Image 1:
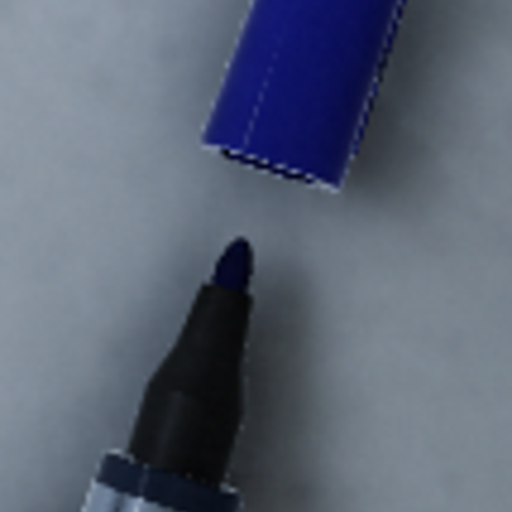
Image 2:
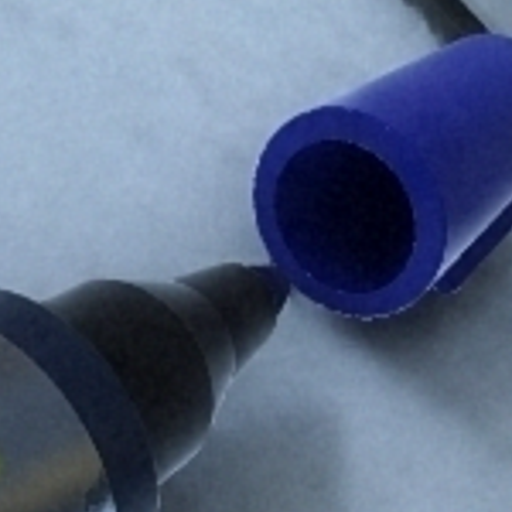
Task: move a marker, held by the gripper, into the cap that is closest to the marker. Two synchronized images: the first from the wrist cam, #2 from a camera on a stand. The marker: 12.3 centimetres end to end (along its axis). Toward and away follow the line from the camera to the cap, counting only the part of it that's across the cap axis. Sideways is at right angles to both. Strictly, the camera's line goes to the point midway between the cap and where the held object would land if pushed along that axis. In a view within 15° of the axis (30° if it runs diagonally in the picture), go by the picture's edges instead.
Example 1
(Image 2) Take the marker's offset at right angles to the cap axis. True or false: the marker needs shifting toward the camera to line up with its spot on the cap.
True

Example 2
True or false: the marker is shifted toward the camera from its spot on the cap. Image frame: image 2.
False

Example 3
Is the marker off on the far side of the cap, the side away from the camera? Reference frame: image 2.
Yes

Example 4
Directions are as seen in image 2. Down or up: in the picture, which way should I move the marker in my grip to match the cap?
up

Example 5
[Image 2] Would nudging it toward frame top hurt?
No

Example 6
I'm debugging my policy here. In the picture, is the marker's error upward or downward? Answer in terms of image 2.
Downward

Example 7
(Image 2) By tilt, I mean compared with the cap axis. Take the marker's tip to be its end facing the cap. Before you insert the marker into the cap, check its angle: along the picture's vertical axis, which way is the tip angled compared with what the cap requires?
Down

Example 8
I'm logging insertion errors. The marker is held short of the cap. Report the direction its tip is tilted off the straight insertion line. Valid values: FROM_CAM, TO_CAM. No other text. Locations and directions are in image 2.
FROM_CAM

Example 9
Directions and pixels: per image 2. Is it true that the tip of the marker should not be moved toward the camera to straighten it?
No

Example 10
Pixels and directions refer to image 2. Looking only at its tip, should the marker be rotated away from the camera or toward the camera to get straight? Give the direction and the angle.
Toward the camera, 7°
